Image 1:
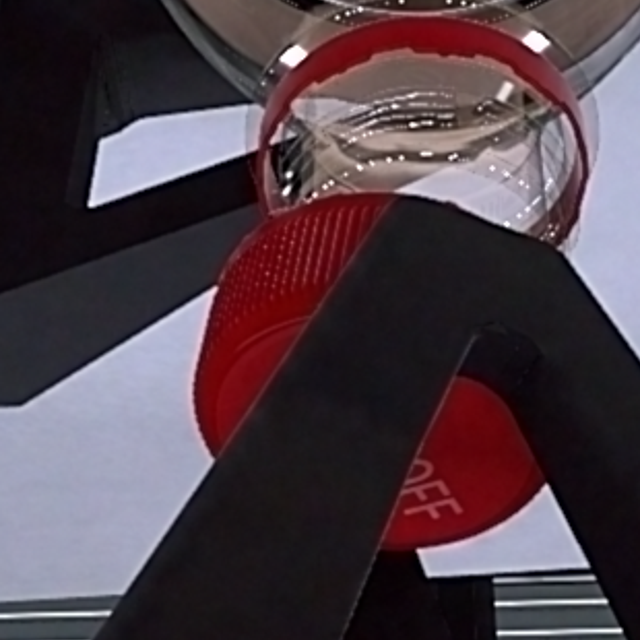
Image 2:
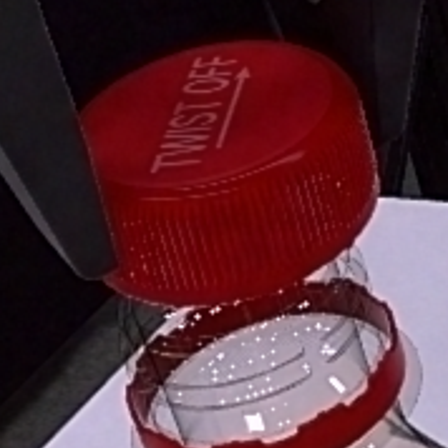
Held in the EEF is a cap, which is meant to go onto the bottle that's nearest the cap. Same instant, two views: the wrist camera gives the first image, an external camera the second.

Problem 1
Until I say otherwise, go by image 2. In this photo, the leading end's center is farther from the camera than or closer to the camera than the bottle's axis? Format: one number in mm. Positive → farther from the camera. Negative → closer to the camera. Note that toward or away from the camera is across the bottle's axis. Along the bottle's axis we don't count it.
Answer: -1.7
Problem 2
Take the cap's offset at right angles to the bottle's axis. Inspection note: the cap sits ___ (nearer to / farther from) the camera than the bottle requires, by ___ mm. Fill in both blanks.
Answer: Nearer to, 1.7 mm
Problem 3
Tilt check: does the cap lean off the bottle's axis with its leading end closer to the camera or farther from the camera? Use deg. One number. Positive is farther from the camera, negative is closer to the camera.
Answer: 6.8
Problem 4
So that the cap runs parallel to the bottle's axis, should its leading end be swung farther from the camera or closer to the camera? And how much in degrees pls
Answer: 6.8° closer
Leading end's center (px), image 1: (391, 328)
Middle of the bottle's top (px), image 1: (424, 265)
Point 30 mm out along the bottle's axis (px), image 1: (432, 542)
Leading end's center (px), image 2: (233, 214)
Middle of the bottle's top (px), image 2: (229, 271)
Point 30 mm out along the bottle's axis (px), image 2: (135, 11)
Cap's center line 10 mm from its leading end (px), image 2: (209, 132)
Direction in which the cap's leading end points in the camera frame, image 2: [0.21, 0.80, 0.56]
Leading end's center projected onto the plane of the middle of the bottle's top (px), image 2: (253, 271)
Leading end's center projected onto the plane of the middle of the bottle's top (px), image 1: (391, 271)
